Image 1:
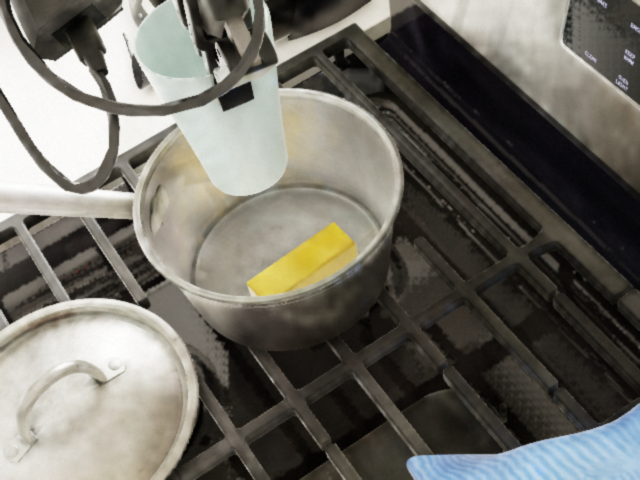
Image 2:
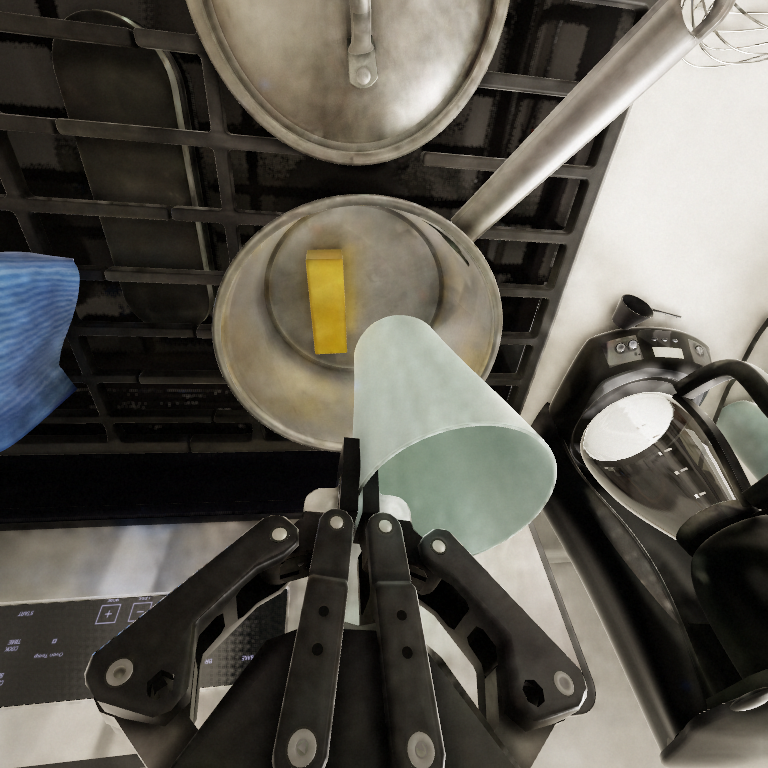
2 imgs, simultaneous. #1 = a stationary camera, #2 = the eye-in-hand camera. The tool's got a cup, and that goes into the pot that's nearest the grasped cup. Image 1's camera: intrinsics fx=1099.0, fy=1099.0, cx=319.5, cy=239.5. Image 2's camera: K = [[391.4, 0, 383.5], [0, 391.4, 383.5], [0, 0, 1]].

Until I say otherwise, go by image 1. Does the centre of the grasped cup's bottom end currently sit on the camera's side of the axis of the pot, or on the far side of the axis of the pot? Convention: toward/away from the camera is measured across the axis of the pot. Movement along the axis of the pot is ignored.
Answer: far side

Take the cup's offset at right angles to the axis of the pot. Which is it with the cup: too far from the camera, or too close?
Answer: Too far from the camera, 20.9 mm.

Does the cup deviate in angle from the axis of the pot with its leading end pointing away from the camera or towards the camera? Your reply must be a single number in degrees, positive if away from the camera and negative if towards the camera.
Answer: -3

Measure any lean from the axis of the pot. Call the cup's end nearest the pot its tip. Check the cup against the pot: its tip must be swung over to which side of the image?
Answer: Left

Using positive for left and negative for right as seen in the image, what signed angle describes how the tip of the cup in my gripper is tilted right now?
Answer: -2°

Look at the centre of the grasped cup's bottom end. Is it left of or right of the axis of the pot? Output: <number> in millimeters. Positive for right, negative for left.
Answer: -7.4

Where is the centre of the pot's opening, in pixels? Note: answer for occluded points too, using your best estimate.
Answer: (266, 187)

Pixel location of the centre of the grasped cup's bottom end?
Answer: (249, 167)

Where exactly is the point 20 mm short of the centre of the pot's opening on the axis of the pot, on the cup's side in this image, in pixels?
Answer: (261, 169)

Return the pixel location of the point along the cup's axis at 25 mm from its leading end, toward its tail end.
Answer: (240, 143)

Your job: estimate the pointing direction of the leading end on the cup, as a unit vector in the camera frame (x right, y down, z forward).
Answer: [0.19, 0.62, 0.76]

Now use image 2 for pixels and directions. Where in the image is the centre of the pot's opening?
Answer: (363, 350)

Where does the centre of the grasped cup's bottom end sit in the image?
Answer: (395, 352)

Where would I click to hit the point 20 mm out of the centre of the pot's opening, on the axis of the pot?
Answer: (365, 366)

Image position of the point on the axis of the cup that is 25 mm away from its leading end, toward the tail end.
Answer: (403, 371)

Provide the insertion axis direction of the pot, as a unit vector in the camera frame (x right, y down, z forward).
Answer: [-0.11, -0.57, 0.81]

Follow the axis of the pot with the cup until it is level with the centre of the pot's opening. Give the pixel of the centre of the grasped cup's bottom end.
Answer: (395, 350)

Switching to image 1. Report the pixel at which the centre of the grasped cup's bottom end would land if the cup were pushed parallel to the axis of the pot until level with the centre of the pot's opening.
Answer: (249, 169)
